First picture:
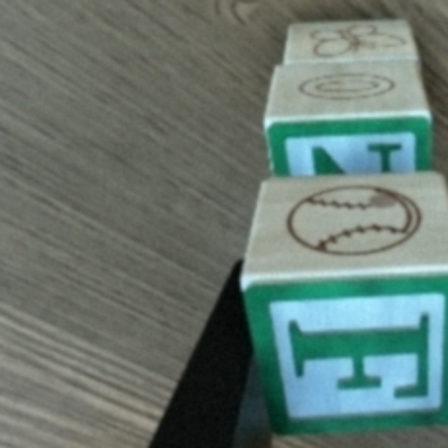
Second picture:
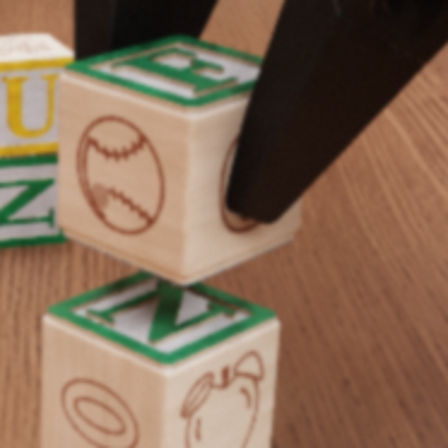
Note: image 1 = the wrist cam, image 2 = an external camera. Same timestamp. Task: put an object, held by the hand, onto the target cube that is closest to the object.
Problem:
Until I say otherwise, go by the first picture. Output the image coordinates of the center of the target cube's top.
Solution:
[354, 192]
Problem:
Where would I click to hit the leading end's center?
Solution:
[359, 246]
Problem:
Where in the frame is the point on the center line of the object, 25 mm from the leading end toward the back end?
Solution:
[361, 340]
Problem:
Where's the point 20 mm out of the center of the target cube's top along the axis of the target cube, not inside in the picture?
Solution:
[357, 253]
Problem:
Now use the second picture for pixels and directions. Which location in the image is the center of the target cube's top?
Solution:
[161, 311]
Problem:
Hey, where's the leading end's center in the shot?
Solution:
[178, 236]
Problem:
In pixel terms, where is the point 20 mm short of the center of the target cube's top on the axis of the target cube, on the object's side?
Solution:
[166, 201]
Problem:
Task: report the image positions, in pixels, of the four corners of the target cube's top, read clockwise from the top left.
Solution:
[42, 308], [156, 264], [280, 313], [167, 365]
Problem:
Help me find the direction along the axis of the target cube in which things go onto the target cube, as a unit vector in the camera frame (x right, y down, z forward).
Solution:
[-0.02, 0.93, 0.38]
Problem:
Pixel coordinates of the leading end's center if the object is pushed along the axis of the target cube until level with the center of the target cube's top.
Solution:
[175, 304]
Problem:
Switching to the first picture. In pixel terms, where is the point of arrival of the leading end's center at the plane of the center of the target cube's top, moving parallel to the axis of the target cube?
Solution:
[357, 209]
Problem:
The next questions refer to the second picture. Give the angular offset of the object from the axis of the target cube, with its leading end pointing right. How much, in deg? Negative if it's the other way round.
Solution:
0
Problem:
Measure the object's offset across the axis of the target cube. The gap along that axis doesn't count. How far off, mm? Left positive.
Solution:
-2 mm
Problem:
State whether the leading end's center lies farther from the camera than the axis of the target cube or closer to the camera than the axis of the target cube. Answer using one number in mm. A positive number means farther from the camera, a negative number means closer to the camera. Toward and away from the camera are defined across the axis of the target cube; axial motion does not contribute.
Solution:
3
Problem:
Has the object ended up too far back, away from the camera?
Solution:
Yes
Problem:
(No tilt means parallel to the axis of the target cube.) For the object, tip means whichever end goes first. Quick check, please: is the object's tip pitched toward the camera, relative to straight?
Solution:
No
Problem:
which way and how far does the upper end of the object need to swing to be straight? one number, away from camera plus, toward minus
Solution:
+2°
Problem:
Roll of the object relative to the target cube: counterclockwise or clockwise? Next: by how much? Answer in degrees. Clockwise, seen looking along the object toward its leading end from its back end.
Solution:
Clockwise, 1 degree
